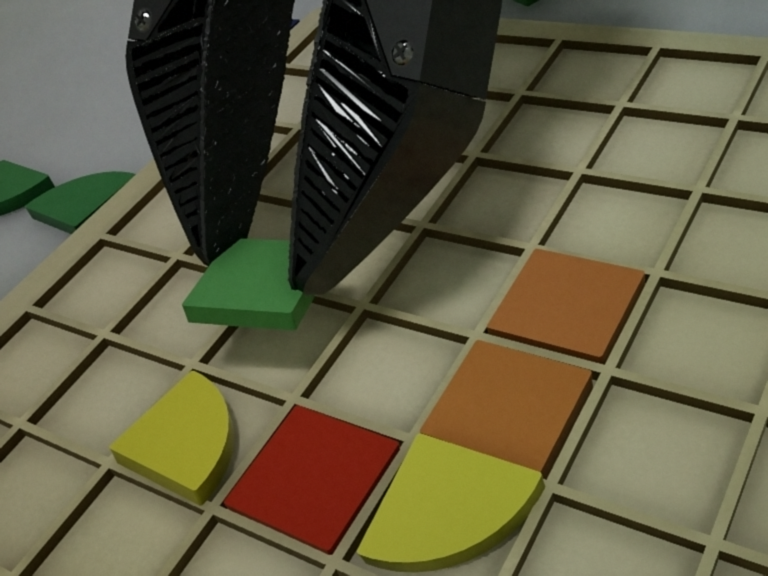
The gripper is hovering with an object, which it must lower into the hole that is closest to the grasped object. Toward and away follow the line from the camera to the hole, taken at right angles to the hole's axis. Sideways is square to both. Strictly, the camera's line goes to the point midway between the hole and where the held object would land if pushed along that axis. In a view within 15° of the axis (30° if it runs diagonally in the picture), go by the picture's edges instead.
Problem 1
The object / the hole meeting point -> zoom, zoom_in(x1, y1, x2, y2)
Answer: zoom_in(140, 160, 430, 450)
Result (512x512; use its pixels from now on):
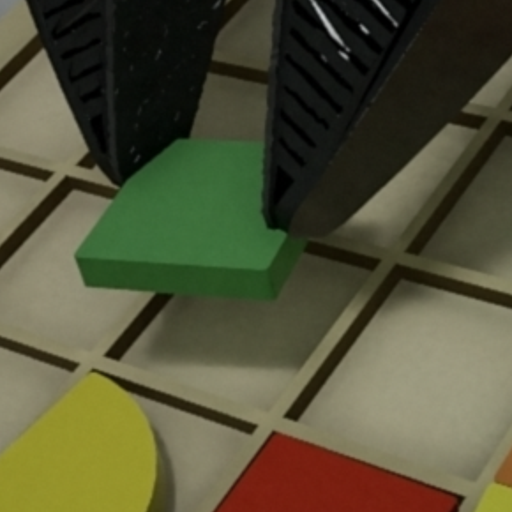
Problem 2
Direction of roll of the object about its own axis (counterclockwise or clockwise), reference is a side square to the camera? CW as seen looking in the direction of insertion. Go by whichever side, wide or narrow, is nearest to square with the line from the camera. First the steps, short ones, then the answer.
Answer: Across its lower end, its midline runs from [126, 224] to [311, 235]
Square to the camera, that would run from [117, 257] to [315, 202]
So it's rolled about 32° clockwise
Final answer: Clockwise
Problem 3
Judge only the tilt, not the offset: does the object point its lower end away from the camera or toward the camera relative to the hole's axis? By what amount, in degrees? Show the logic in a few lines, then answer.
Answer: Lower end at [217, 229]
10 mm back along its center line: [199, 166]
If it were straight, that would be at [192, 173]
The difference has a component of 4.6 px away from the camera
At about 4.89 px/mm, that's 4.6 / 4.89 = 0.9 mm
Its back end leans asin(0.9 / 10) = 5° that way, so its lower end points toward the camera
Final answer: Toward, 5°
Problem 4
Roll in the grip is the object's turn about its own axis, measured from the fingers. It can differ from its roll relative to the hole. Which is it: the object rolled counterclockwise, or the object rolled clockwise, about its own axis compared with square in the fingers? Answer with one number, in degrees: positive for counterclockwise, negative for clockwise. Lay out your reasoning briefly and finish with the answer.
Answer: Across its lower end, its midline runs from [126, 224] to [311, 235]
Square in the fingers, that would run from [144, 205] to [295, 255]
So it's rolled about 18° counterclockwise
Final answer: 18
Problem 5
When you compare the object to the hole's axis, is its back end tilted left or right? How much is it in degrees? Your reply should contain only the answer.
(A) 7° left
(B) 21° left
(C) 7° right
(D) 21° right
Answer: C
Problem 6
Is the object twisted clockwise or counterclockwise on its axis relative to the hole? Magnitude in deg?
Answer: Counterclockwise, 16°
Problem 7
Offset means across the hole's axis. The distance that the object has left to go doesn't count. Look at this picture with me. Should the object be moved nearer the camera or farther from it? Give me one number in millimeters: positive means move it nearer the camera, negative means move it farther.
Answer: +1.8 mm
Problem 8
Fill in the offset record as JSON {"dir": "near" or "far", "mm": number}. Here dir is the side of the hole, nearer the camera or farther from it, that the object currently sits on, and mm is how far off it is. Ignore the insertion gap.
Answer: {"dir": "far", "mm": 1.8}
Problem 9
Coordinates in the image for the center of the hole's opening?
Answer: [242, 307]
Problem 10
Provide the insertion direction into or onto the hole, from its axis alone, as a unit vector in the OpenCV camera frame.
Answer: [0.22, 0.70, 0.67]
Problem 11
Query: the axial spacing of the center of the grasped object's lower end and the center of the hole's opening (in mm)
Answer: 12.8 mm
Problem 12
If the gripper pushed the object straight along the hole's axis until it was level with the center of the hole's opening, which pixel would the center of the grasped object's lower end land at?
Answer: [246, 296]
